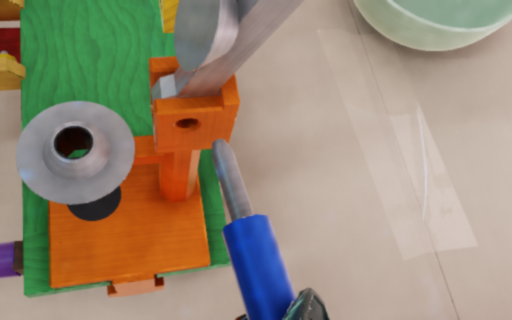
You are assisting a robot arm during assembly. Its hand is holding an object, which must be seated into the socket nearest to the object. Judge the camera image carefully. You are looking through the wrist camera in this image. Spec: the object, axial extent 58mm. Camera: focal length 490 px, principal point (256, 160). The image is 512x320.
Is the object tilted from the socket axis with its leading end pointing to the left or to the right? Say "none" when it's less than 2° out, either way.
Left
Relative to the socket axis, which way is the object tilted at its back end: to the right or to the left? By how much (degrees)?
Right, 7°
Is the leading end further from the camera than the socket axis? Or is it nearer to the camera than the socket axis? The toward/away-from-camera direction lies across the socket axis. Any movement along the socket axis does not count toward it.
Nearer
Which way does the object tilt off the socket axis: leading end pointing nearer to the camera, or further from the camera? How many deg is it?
Further, 2°
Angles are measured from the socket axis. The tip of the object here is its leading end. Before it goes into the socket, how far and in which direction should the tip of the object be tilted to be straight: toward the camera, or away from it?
2° toward the camera
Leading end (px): (218, 141)
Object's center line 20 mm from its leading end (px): (239, 207)
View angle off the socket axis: 64°
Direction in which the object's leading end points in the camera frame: [-0.31, -0.88, 0.37]
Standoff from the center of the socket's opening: 7.7 mm
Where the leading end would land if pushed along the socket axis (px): (214, 116)
